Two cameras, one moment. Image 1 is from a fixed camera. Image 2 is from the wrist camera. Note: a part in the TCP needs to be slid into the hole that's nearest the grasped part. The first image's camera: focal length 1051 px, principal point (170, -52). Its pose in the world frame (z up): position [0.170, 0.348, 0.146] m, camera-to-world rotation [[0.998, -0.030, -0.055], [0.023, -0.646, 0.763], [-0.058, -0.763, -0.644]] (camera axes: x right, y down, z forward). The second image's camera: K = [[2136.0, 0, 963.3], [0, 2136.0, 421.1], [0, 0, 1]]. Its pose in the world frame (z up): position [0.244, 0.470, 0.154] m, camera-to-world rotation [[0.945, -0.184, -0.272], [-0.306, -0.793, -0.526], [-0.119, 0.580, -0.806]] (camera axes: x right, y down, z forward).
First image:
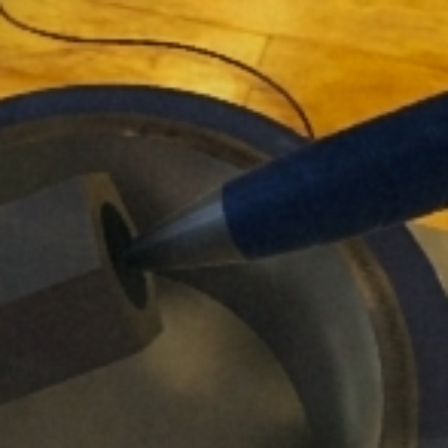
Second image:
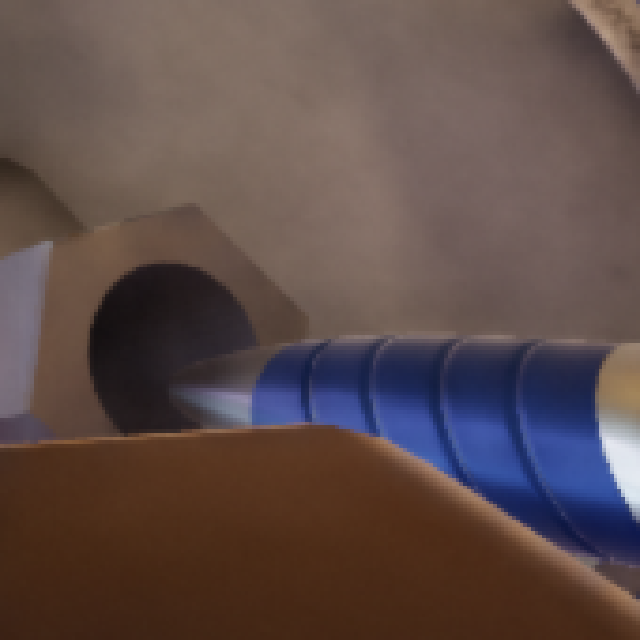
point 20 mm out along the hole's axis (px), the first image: (291, 190)
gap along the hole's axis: 1 mm
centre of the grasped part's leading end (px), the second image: (187, 388)
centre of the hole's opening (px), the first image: (124, 255)
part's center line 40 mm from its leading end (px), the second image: (596, 452)
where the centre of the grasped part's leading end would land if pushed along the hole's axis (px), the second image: (180, 390)
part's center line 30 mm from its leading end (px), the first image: (382, 172)
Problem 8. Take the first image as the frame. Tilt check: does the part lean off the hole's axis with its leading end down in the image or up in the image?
up
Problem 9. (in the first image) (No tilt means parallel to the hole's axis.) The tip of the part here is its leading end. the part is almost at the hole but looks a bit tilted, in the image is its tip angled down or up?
its tip is angled up.
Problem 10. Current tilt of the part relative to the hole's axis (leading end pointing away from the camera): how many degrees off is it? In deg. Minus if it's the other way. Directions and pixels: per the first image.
14
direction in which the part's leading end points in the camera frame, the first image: [-0.86, 0.39, 0.34]
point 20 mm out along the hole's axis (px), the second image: (365, 306)
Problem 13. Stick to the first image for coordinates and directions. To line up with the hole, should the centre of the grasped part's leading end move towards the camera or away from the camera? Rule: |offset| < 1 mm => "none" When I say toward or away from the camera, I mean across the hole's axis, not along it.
away
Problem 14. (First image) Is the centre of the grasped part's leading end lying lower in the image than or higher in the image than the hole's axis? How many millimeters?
0 mm
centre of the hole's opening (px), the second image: (177, 361)
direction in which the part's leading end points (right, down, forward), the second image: [-0.78, -0.10, 0.62]
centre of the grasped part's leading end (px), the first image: (129, 258)
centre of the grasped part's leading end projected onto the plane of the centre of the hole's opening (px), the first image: (122, 260)
